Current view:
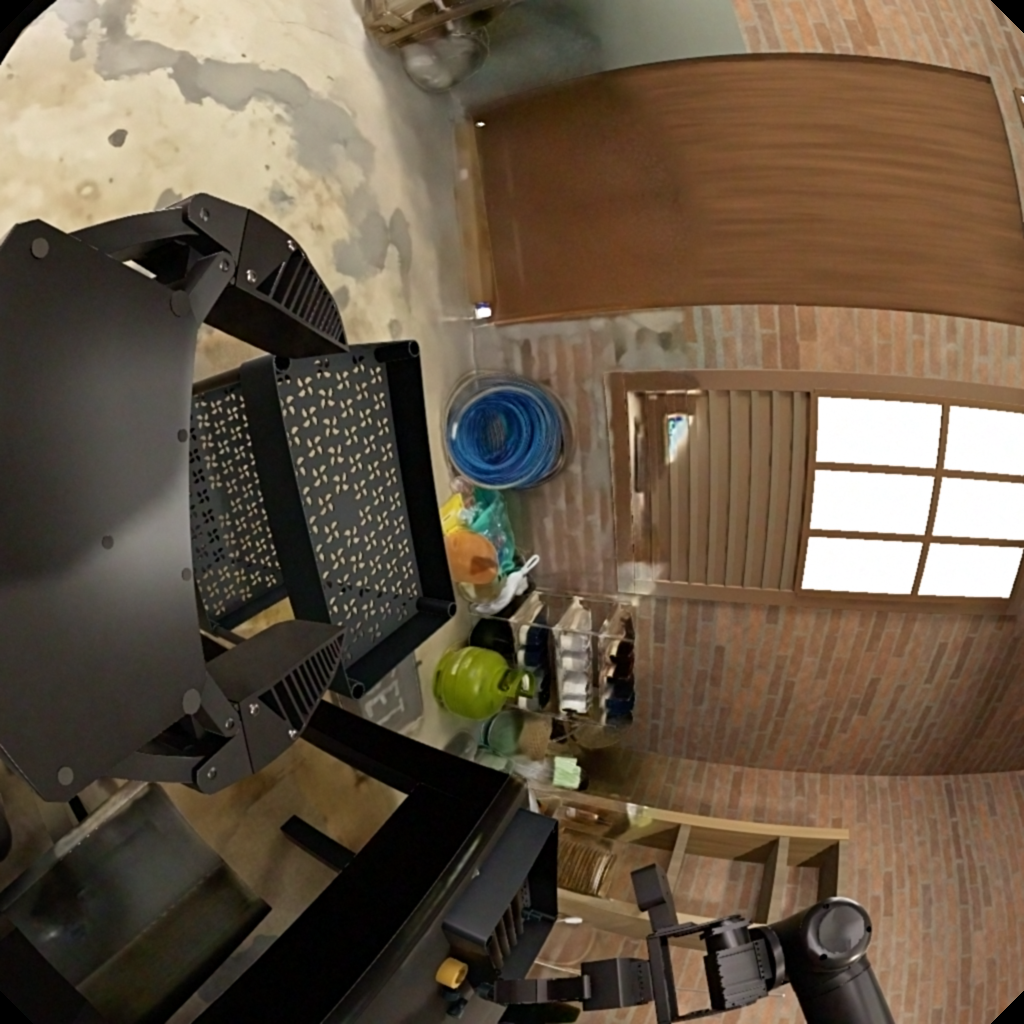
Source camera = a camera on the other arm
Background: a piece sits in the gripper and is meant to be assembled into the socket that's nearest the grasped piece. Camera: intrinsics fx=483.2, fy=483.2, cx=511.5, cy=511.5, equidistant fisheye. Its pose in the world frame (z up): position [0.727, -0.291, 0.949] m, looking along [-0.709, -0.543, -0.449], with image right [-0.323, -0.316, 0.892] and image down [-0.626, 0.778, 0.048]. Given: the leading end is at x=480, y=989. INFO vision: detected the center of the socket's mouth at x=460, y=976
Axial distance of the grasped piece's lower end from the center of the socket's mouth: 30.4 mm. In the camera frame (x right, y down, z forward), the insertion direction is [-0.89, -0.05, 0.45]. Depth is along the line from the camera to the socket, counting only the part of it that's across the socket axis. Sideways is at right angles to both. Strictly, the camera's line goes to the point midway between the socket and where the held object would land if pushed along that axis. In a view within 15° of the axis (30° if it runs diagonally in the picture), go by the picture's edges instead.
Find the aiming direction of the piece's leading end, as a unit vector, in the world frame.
[-0.19, 0.10, -0.98]

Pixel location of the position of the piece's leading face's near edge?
x=476, y=987

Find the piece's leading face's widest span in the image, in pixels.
16

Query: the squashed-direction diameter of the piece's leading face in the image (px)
8

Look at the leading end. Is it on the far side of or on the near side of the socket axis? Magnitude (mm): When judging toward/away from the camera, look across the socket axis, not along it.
Hard to tell from this view: probably between 11 mm to the near side and 5 mm to the far side. A closer look or another angle would help.

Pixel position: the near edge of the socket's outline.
x=457, y=975

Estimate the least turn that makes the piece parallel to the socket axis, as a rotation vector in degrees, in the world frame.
[-5, -11, 0]

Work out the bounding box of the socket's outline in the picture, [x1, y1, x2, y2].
[455, 969, 465, 983]

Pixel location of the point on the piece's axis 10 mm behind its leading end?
x=488, y=992

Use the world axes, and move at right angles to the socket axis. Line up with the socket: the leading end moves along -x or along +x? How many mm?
Hard to tell from this view: probably between 12 mm -x and 1 mm -x. I'd look again from closer, or from another side.

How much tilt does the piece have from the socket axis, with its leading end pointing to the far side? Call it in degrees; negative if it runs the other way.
12

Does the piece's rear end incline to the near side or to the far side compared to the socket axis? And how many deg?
12° to the near side

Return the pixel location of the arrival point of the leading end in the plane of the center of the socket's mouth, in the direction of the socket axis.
x=456, y=978

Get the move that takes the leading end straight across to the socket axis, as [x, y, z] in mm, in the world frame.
[-8.3, -1.3, 0.0]
